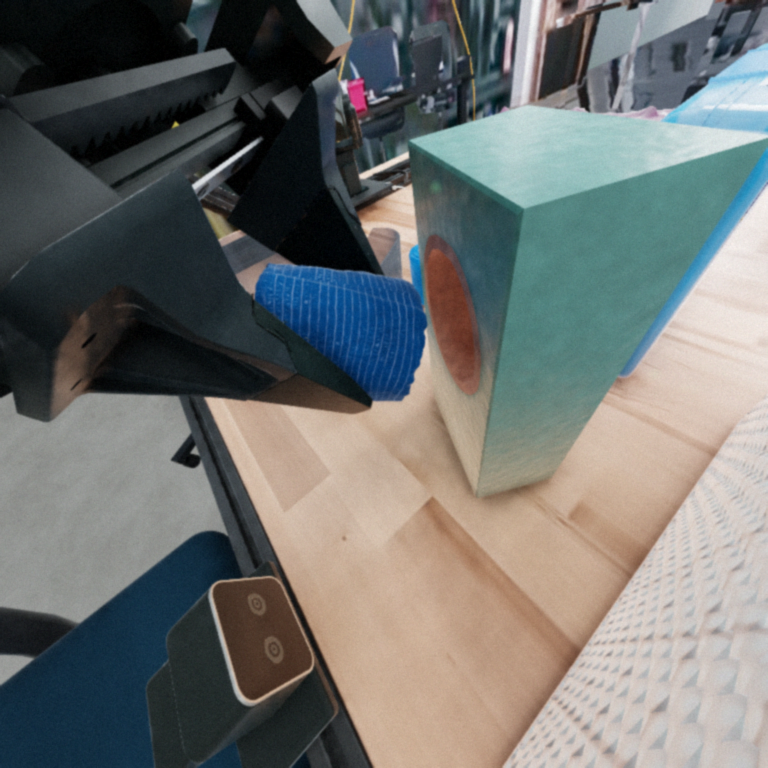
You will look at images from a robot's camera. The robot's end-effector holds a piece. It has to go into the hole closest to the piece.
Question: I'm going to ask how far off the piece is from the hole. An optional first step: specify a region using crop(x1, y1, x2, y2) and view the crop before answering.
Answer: crop(230, 170, 500, 440)
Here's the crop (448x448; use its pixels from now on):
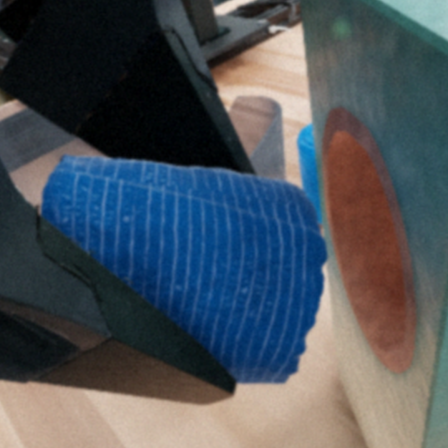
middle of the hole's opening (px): (360, 247)
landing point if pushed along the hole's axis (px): (366, 267)

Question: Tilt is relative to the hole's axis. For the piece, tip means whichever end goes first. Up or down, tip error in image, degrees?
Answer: Down 21°
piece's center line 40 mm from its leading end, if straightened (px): (140, 331)

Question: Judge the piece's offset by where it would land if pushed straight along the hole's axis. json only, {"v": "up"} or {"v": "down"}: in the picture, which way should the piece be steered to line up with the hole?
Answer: {"v": "up"}

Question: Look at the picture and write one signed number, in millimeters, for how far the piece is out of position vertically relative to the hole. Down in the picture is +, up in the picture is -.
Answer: +5 mm
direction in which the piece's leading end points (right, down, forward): [0.98, 0.06, 0.21]
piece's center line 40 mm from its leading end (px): (128, 271)

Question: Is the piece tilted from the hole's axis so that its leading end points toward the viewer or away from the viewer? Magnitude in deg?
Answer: away, 11°

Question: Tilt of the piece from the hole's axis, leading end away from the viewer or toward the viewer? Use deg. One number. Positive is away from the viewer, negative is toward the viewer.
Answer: 11
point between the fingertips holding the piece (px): (242, 304)
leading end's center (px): (294, 287)
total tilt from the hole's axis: 23°
